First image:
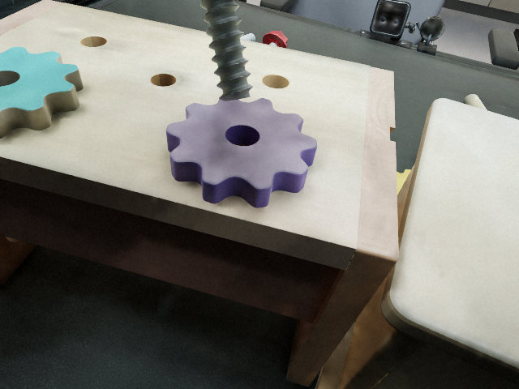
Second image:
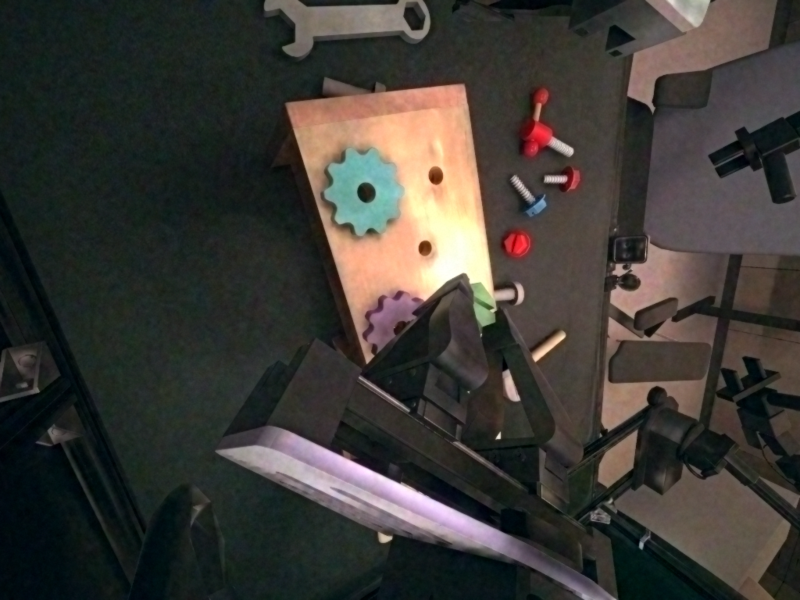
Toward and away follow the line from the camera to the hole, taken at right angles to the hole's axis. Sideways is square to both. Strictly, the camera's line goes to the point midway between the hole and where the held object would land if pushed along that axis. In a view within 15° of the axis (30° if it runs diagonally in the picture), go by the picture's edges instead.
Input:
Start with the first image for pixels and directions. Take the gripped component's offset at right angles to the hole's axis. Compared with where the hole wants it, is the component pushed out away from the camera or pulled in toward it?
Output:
Pushed out
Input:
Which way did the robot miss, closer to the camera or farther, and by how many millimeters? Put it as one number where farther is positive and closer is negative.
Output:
+2.4 mm
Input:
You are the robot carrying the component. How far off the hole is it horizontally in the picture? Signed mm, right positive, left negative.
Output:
-3.1 mm
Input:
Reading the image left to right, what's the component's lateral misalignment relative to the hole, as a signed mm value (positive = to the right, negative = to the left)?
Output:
-3.1 mm
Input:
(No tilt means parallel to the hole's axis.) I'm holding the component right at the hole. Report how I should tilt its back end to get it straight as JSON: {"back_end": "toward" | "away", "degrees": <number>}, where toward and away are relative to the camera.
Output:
{"back_end": "toward", "degrees": 30}
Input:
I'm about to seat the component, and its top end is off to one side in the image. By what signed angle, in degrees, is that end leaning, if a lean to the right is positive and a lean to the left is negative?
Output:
-15°
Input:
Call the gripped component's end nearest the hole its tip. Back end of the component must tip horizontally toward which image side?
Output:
Right
